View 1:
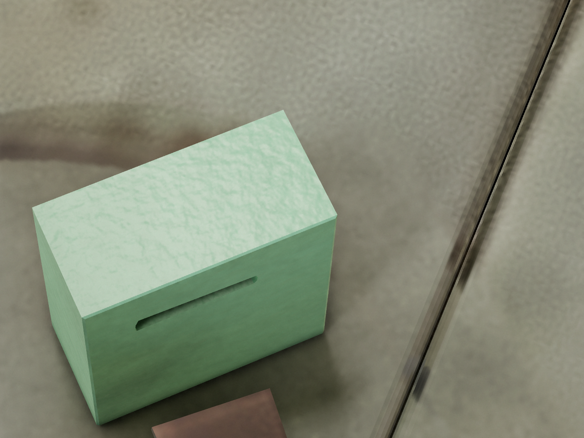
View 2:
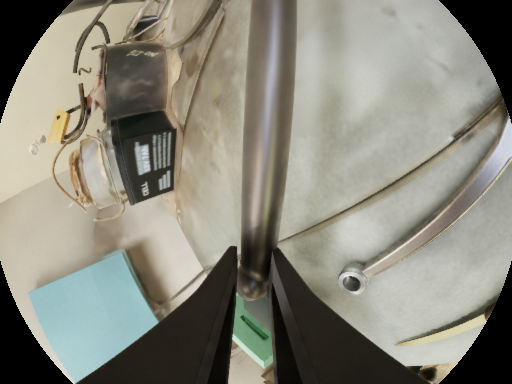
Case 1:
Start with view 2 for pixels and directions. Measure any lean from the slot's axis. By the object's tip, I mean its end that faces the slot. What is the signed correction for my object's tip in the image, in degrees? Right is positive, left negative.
5°

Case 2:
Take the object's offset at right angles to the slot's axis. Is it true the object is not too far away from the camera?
Yes

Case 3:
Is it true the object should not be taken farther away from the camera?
No

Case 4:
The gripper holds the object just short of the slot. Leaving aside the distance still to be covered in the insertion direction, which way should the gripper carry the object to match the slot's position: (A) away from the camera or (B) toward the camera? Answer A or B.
A

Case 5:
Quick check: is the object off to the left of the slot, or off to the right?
It's off to the right.
